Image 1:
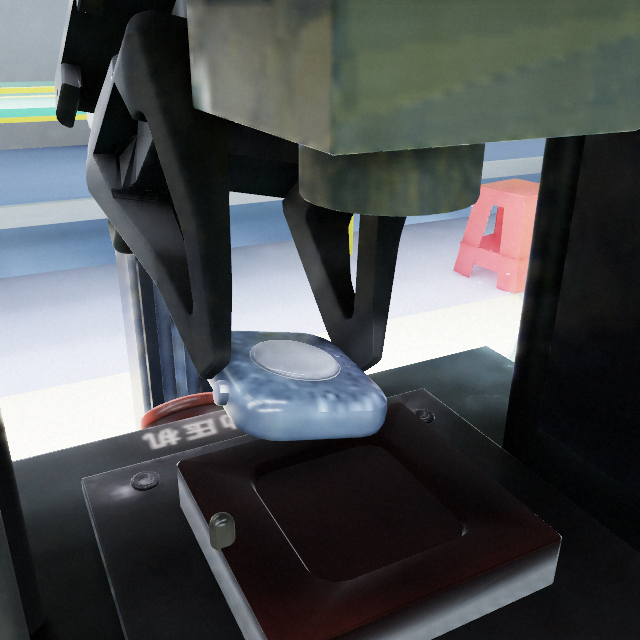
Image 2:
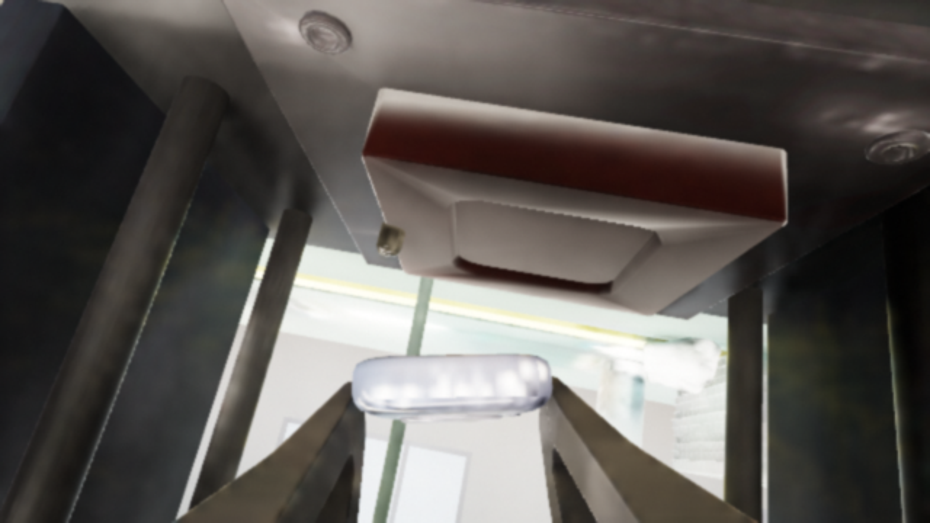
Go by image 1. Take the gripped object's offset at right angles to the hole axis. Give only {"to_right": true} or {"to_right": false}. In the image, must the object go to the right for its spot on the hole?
{"to_right": true}
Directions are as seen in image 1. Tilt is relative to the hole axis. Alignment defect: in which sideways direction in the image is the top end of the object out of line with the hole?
Right
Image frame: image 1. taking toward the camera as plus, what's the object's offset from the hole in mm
+2 mm
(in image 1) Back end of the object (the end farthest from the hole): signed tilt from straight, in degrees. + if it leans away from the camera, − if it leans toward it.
5°
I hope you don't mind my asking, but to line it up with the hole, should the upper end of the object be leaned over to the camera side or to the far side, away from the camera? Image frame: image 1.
Camera side
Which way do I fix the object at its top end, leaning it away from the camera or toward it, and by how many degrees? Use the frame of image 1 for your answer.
Toward the camera, 5°
